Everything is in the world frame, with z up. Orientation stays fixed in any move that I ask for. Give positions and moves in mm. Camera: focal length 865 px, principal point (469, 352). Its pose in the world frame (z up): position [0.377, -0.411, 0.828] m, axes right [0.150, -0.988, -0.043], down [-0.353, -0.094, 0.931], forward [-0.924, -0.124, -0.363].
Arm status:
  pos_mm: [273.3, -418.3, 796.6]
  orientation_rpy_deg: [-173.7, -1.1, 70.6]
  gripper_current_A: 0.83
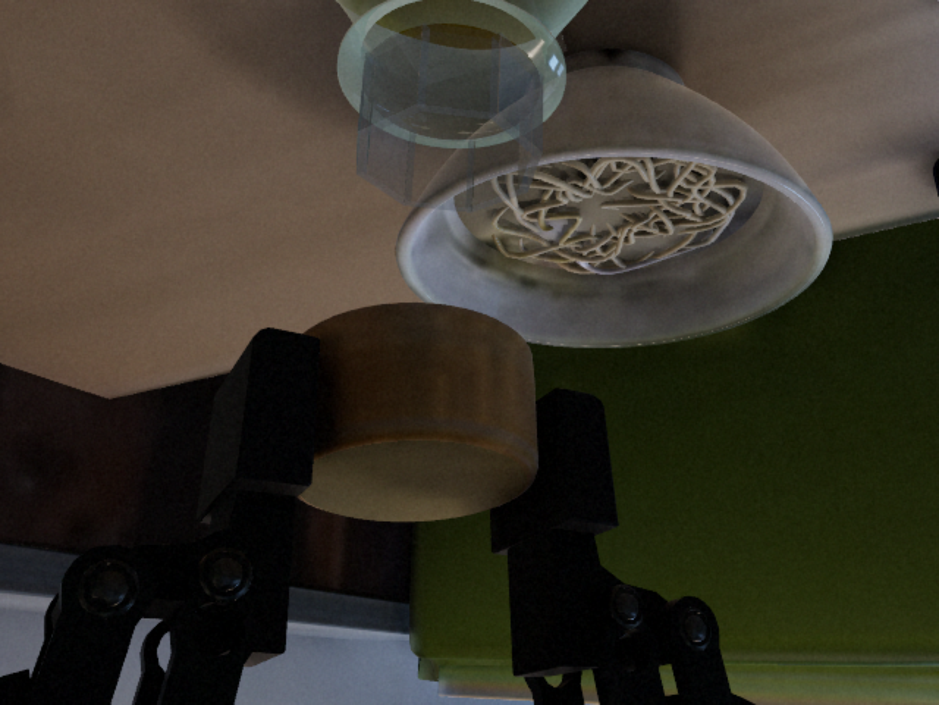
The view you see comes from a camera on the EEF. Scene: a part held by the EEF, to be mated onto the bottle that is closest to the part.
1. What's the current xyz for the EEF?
[273.3, -418.3, 796.6]
